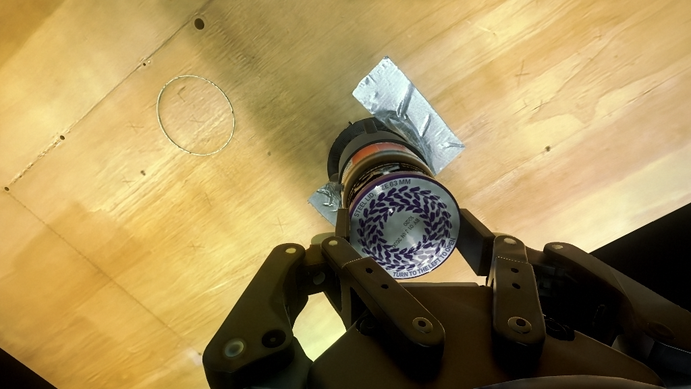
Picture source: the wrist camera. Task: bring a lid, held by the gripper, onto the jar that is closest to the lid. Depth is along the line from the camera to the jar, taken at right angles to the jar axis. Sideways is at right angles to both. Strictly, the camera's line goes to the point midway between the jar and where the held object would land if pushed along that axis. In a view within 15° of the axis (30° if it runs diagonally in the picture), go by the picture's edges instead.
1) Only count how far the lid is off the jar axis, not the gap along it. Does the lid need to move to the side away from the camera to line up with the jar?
No
